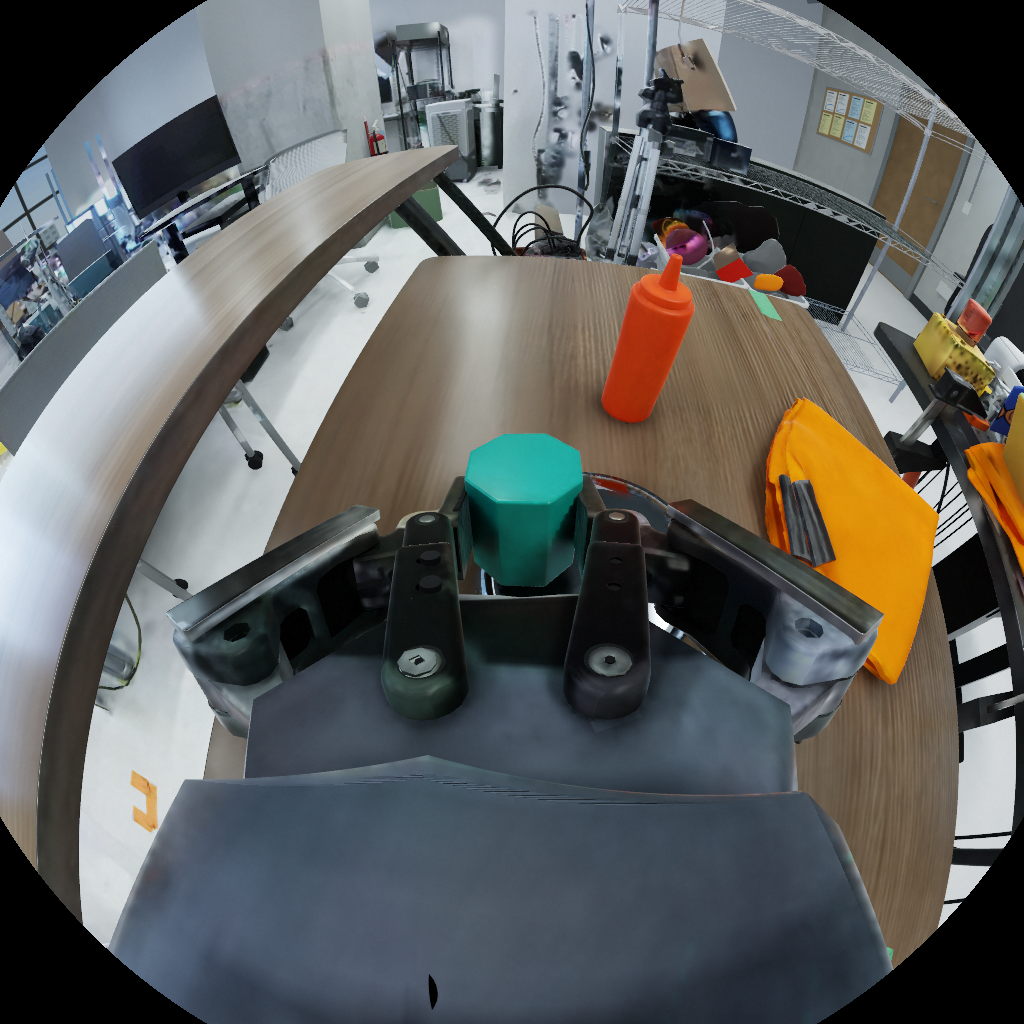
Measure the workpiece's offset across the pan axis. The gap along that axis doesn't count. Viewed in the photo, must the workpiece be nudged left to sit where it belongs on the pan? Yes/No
No

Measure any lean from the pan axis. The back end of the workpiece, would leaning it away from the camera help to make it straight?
No

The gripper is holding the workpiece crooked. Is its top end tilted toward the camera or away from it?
away

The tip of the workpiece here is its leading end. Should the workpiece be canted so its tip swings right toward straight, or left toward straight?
Left

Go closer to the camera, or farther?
Farther.

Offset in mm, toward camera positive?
7.8 mm

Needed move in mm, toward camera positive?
-7.8 mm
